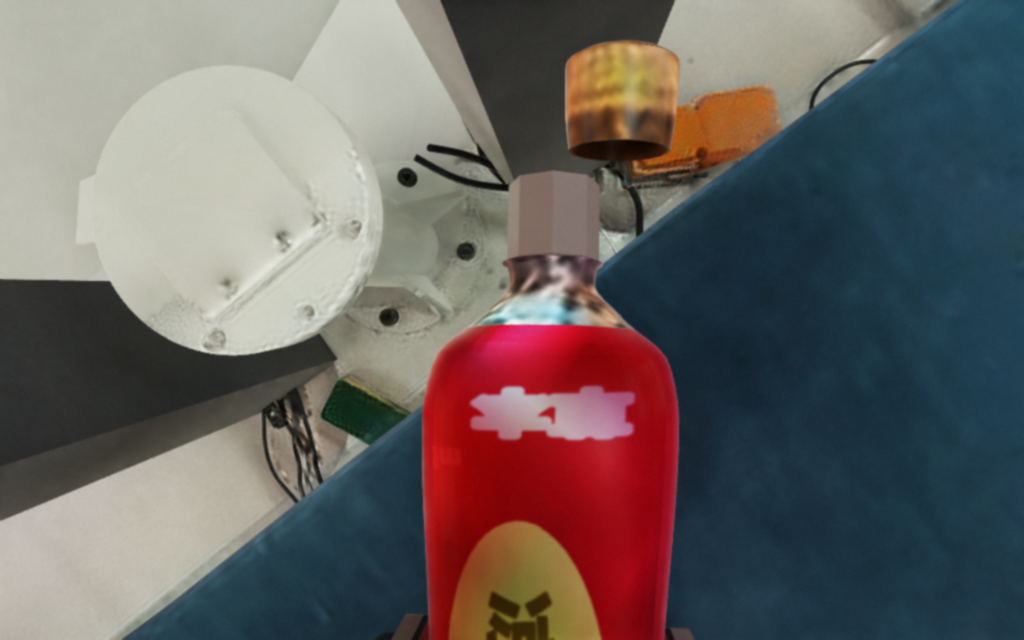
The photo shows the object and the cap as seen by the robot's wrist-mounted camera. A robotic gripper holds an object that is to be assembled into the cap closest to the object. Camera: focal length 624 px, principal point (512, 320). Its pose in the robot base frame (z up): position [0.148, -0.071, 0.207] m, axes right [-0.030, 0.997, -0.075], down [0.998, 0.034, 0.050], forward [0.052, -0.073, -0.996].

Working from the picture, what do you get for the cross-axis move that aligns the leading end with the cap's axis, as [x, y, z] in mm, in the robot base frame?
[0.0, 17.6, -1.8]

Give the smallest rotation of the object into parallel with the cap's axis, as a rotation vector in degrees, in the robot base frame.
[0, 8, -1]

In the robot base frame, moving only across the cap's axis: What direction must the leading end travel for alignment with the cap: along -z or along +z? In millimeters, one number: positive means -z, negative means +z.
1.8

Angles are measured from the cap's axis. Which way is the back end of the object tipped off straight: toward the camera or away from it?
The back end is tipped toward the camera.

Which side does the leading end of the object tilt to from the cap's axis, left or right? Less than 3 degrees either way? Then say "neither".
neither

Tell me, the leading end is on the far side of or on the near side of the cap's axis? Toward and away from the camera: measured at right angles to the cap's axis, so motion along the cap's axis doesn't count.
near side

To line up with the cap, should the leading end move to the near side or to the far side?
far side

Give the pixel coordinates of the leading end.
(553, 185)

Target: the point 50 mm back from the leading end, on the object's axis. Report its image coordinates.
(550, 366)

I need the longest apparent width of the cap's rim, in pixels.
96 px

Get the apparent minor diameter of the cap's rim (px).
21 px

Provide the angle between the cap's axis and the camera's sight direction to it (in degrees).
78 degrees

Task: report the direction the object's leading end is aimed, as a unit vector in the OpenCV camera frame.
[0.02, -0.99, 0.10]

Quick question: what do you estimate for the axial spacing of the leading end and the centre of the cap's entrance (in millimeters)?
10.0 mm

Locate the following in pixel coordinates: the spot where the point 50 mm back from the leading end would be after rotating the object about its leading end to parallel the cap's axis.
(547, 365)

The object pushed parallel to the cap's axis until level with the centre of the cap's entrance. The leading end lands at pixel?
(555, 148)

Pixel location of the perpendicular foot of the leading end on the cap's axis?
(617, 187)
